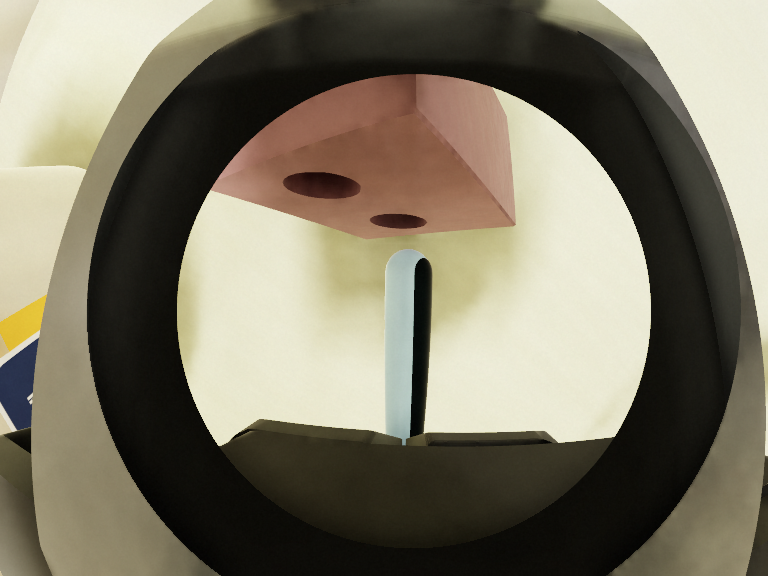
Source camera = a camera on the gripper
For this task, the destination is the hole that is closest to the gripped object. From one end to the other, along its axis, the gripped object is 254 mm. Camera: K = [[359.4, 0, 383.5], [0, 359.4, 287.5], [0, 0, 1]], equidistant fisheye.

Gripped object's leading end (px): [409, 249]
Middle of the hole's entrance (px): [398, 221]
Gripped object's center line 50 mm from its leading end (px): [402, 419]
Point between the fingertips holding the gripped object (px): [403, 458]
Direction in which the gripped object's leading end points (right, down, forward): [0.04, -0.99, 0.15]
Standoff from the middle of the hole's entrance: 7.8 mm
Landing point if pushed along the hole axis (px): [409, 224]
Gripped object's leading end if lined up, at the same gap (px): [398, 247]
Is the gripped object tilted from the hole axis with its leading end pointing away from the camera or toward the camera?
Away
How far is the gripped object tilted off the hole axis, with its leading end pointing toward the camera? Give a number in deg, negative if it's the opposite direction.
-4.6
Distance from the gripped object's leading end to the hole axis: 4.5 mm
